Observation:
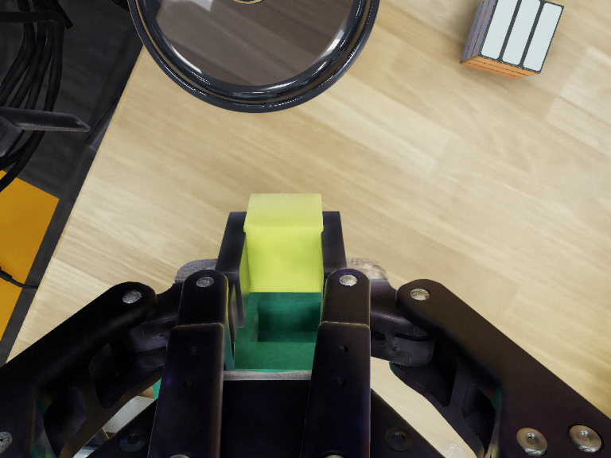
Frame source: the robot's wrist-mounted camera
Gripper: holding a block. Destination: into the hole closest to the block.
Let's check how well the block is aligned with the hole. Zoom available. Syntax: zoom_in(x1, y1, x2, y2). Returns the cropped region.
zoom_in(160, 170, 390, 400)
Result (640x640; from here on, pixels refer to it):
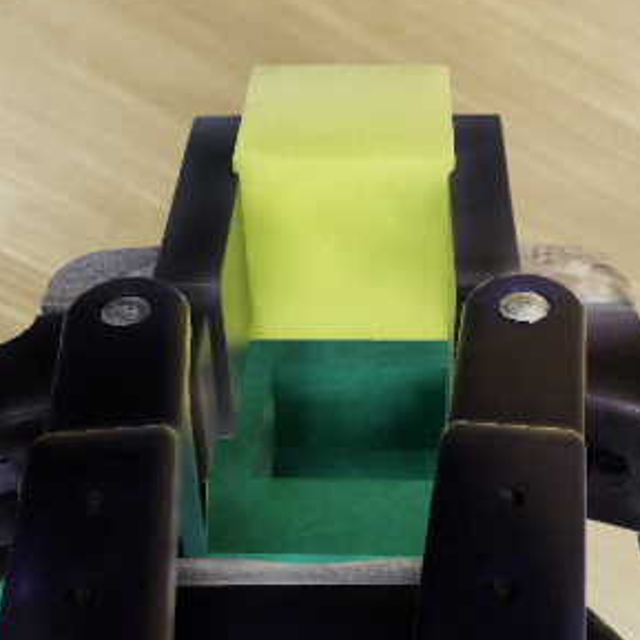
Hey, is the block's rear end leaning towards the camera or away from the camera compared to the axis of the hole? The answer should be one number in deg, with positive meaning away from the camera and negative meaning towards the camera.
-3
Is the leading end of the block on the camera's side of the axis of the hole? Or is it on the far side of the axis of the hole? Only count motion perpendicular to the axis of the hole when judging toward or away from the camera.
Camera's side
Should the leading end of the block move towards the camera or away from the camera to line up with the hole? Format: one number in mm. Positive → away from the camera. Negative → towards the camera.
+5.0
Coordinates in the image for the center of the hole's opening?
(355, 419)
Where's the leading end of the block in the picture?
(350, 283)
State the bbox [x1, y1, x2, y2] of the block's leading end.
[244, 231, 450, 342]
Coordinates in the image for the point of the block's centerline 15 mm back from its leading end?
(348, 186)
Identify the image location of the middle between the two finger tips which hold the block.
(349, 179)
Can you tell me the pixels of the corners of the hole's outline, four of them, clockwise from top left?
(272, 364), (447, 367), (448, 480), (251, 477)
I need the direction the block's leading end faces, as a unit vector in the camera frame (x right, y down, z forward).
[0.00, 0.87, 0.49]
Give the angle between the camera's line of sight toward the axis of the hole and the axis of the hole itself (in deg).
53
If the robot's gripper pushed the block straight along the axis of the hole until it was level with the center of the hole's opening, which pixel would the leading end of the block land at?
(353, 440)
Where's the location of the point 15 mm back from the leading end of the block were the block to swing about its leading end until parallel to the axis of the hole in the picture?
(349, 183)
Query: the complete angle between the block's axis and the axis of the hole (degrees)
3
